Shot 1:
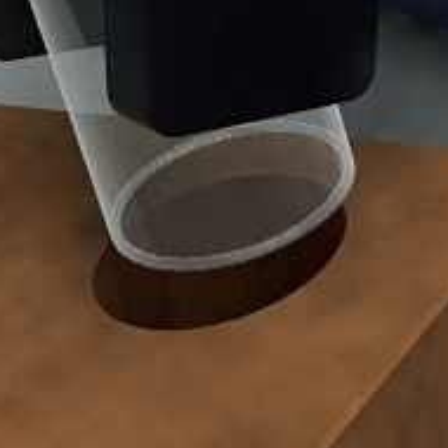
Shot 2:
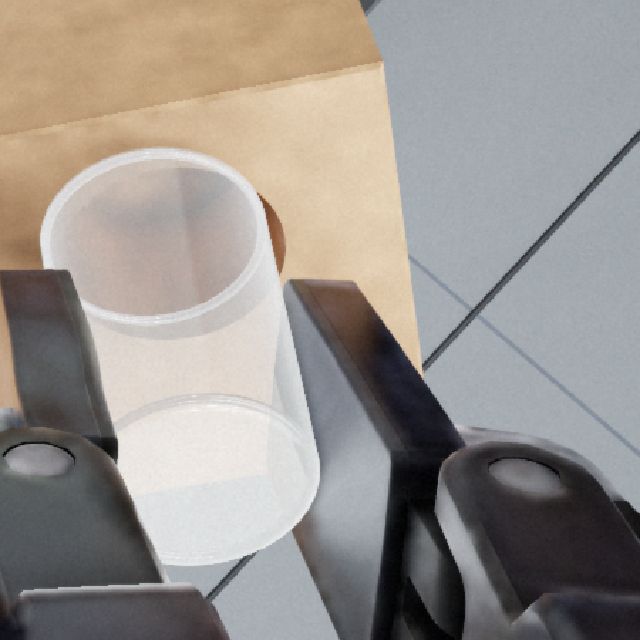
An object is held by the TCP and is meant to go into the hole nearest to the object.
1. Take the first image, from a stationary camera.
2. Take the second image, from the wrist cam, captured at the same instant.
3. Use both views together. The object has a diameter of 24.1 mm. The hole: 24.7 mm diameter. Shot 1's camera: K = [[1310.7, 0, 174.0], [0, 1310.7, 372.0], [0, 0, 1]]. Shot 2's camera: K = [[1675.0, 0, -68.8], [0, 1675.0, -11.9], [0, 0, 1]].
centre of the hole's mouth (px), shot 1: (216, 247)
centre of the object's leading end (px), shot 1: (230, 195)
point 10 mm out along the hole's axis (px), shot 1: (185, 156)
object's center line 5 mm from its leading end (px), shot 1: (216, 150)
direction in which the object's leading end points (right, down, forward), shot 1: [0.29, 0.76, 0.59]
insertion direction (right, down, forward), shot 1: [0.30, 0.76, 0.58]
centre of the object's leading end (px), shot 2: (153, 236)
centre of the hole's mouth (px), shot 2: (172, 257)
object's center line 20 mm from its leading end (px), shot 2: (178, 372)
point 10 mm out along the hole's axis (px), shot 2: (183, 321)
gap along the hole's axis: 2 mm
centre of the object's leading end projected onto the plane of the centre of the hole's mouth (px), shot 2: (150, 223)
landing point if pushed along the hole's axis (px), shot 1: (236, 214)

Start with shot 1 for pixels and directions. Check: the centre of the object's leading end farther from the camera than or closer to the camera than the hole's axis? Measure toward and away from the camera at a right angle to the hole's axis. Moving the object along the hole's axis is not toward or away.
farther

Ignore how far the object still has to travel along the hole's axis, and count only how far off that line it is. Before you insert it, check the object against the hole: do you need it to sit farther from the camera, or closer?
Closer

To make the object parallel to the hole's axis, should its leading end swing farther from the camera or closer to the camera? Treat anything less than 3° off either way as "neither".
neither

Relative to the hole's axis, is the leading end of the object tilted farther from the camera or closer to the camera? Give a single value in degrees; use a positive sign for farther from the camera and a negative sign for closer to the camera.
0

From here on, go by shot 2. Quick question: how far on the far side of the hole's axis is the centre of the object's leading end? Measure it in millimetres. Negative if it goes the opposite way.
-5
